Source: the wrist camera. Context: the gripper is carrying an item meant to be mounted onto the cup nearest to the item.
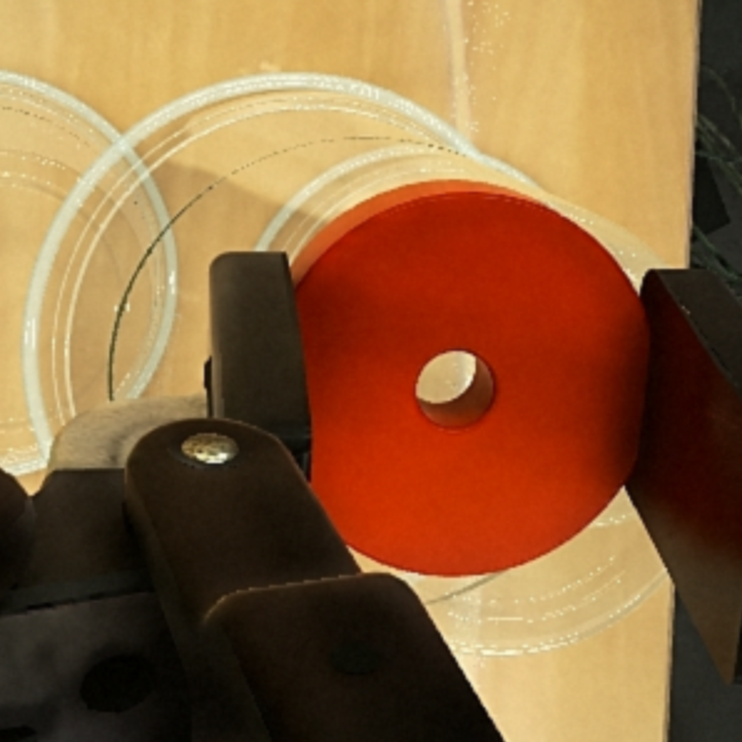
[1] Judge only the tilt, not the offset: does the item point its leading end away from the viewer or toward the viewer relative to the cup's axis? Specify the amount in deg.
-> Away, 5°
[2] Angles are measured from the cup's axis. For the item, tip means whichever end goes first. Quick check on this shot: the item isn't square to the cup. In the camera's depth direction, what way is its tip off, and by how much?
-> Away from the camera, 5°
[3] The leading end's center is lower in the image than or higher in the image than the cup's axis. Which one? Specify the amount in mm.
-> Higher, 4.1 mm
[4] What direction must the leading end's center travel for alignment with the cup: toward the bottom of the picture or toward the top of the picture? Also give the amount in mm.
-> Down, 4.1 mm
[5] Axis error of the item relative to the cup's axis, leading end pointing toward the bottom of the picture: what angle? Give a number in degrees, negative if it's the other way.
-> -10
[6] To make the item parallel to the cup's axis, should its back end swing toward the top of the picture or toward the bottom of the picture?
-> Up
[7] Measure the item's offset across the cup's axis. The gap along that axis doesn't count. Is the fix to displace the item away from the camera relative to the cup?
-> Yes
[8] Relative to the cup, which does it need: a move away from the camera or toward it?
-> away
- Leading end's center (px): (444, 365)
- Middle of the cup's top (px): (509, 429)
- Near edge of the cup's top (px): (341, 371)
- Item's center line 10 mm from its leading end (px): (462, 390)
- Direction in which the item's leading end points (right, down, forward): [-0.08, -0.22, 0.97]
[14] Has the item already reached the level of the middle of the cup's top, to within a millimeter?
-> No
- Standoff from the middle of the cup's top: 19.7 mm
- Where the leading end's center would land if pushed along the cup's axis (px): (388, 348)
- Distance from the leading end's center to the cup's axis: 16.9 mm
